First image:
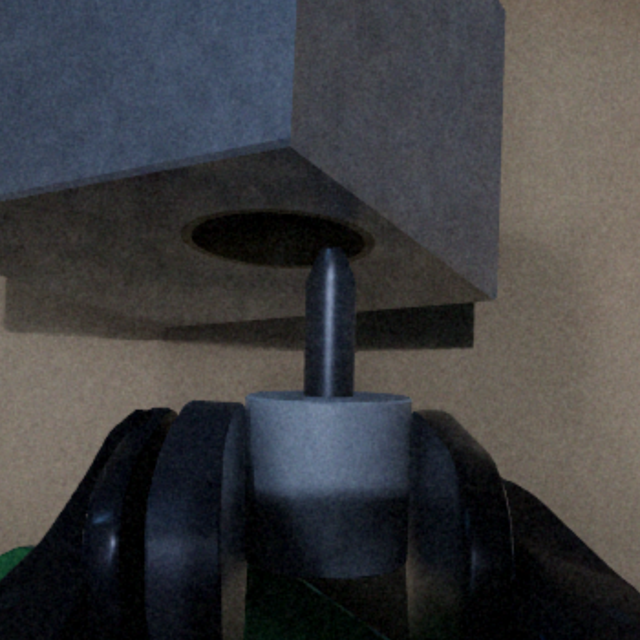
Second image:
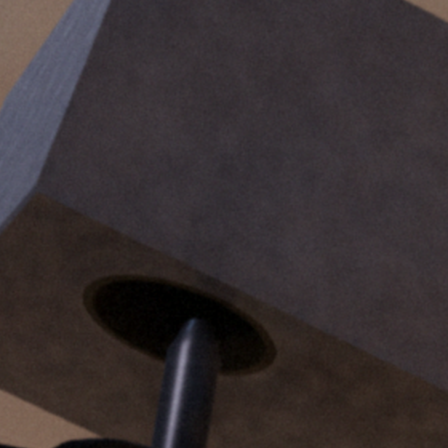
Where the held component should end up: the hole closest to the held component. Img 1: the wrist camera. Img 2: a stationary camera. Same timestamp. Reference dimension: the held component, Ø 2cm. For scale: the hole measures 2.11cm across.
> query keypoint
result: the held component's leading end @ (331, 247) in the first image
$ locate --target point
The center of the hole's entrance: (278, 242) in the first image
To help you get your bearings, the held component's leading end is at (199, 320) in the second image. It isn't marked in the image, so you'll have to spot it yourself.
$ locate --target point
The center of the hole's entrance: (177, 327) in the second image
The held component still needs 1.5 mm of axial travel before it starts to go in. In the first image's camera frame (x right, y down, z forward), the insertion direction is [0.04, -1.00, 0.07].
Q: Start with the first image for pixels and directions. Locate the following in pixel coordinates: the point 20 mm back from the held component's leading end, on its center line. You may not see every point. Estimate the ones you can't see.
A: (328, 417)
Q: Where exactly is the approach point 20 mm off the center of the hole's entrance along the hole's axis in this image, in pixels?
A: (270, 405)
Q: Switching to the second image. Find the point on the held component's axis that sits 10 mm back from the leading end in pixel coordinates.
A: (185, 406)
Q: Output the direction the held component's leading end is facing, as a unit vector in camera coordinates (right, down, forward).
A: [0.20, -0.94, 0.28]
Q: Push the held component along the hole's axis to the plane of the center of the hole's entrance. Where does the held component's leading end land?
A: (203, 309)
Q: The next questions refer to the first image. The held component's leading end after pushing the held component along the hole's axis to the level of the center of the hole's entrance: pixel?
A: (332, 234)
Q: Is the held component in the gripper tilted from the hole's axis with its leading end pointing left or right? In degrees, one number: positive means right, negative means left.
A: -2
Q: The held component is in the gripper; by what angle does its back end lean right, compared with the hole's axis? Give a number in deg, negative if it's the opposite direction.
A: 2
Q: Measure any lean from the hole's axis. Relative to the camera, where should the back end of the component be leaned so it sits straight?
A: Toward the camera
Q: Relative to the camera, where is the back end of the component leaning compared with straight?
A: Away from the camera
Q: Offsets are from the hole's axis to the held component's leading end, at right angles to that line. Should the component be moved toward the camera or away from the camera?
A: away from the camera
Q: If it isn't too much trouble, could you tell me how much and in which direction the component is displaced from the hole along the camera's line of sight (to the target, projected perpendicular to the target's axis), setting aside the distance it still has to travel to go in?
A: 4 mm toward the camera
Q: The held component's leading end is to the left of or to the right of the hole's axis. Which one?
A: Right
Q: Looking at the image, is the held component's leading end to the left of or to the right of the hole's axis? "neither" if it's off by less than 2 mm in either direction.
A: Right
